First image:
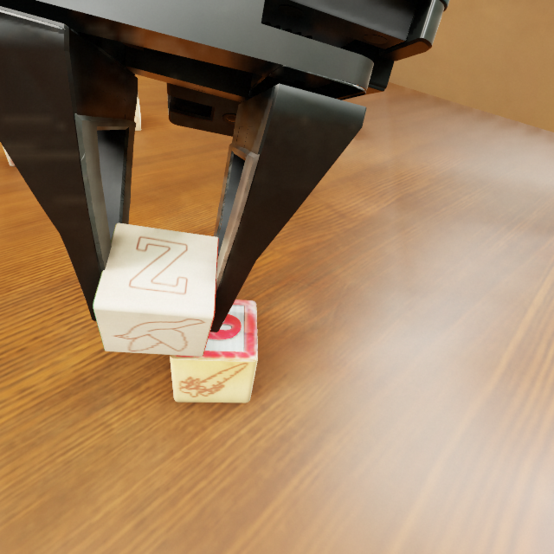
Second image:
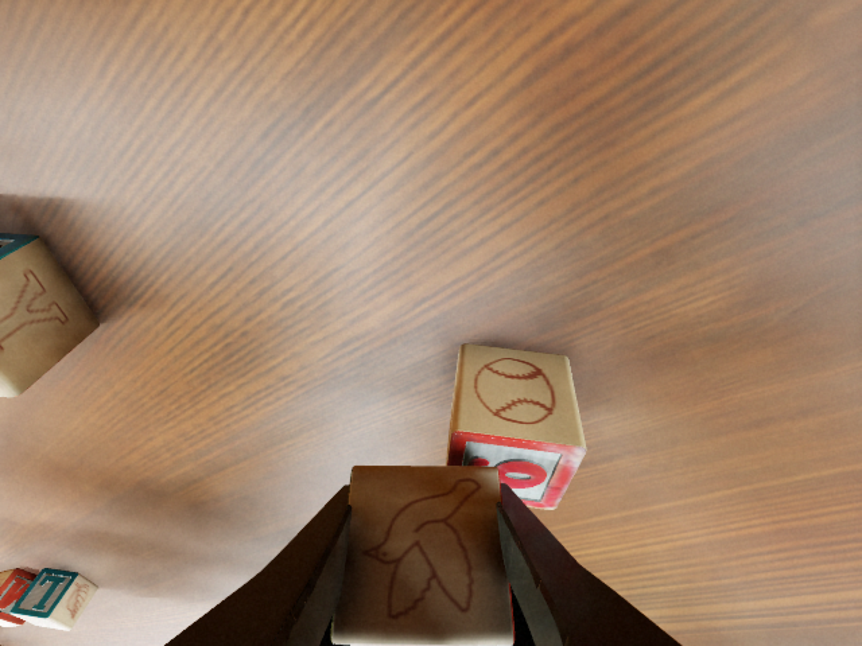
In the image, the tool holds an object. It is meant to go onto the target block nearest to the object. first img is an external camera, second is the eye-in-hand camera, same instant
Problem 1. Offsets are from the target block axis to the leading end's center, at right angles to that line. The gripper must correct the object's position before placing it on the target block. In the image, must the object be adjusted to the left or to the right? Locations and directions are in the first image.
To the right

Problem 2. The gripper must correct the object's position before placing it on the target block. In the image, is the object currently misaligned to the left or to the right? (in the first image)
To the left

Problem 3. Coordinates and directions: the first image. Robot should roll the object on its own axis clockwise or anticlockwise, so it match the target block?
clockwise

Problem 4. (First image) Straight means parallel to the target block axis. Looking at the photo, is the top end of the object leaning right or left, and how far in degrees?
Right, 5.2°

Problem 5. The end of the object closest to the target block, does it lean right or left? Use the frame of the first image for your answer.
It leans left.

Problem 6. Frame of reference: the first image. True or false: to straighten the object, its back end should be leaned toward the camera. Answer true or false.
false

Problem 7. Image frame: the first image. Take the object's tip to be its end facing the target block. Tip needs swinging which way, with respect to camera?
Toward the camera.

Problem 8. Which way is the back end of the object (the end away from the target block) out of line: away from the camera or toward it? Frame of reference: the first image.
Toward it
